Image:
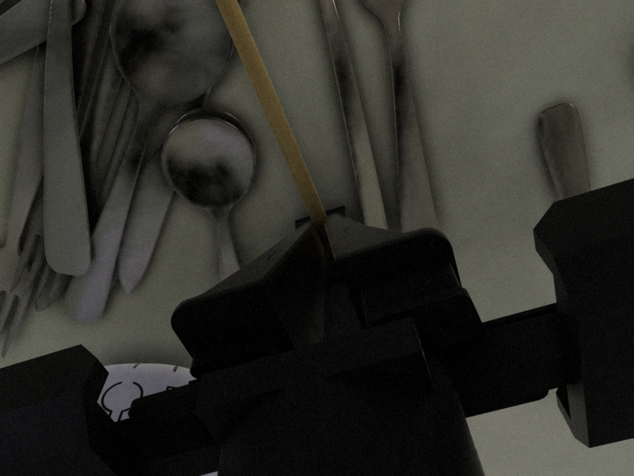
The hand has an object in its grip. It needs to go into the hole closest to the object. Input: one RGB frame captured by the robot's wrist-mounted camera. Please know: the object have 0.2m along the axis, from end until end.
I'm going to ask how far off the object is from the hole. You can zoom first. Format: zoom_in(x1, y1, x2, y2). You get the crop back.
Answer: zoom_in(290, 190, 390, 290)
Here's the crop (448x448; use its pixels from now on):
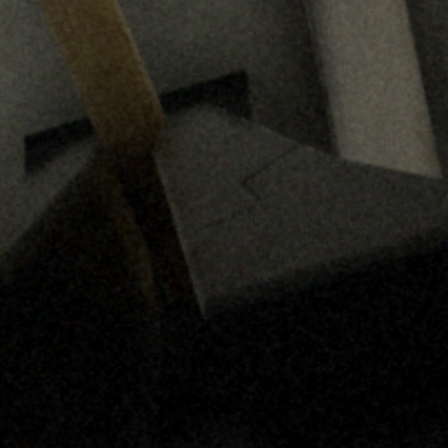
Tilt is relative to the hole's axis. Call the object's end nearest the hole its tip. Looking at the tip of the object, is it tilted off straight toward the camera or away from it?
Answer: Away
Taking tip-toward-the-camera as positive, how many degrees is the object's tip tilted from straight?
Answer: -6 degrees
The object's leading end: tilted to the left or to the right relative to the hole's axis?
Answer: right
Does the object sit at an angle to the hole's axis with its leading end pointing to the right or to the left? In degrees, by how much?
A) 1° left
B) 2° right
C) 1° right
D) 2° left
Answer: B
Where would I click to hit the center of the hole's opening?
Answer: x=196, y=277
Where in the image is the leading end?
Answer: x=198, y=281
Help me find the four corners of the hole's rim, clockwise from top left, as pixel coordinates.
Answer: x=153, y=265, x=234, y=241, x=240, y=289, x=157, y=313
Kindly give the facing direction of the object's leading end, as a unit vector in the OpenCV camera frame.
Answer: [0.32, 0.73, 0.60]
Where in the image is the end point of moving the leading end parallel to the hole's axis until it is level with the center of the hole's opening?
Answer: x=199, y=286
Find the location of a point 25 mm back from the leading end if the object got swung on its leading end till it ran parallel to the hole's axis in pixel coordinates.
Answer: x=112, y=55
